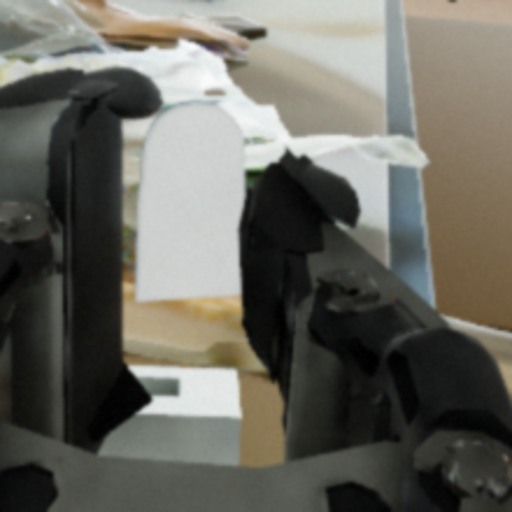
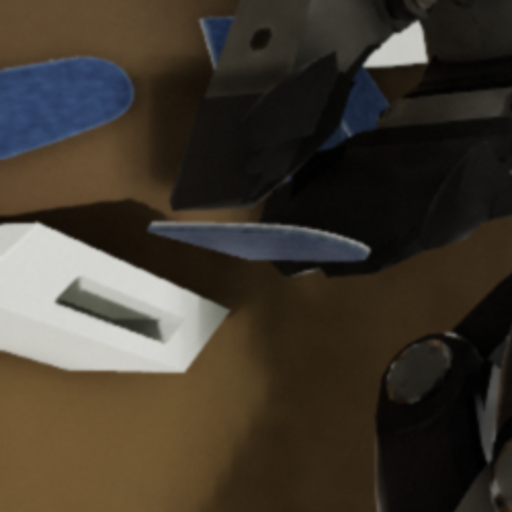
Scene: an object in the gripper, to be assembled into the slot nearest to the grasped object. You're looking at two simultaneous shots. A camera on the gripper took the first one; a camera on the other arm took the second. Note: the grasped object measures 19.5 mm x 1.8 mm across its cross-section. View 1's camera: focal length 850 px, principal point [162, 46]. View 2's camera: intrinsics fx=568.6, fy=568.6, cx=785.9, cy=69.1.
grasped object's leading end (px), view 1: [188, 296]
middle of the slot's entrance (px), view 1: [122, 385]
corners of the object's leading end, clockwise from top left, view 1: [134, 297], [239, 290], [241, 296], [135, 303]
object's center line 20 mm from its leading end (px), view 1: [192, 194]
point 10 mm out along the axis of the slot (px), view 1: [122, 342]
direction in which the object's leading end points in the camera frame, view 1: [-0.03, 0.97, 0.25]
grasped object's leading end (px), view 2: [202, 241]
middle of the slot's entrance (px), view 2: [124, 311]
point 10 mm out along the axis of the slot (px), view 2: [160, 311]
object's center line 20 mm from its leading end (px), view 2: [280, 243]
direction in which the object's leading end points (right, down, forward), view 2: [-0.97, 0.05, 0.22]
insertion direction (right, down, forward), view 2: [-0.98, 0.08, 0.19]
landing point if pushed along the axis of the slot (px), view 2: [102, 245]
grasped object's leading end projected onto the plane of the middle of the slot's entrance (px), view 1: [184, 419]

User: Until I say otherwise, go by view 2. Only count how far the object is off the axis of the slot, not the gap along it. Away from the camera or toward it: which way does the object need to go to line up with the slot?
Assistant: away

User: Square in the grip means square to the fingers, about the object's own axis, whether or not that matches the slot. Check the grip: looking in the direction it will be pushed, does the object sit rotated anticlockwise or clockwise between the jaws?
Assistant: It sits rotated anticlockwise between the jaws.

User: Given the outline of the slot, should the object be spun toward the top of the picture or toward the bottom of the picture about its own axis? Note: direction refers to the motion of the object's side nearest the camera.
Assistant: up

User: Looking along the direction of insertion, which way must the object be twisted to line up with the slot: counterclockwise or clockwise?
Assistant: clockwise

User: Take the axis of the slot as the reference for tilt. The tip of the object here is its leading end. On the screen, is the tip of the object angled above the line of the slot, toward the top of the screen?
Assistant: Yes

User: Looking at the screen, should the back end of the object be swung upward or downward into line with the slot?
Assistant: upward

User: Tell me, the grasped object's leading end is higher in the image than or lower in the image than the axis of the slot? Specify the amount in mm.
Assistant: 13 mm higher

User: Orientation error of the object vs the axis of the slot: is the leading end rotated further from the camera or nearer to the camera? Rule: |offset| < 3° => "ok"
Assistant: ok
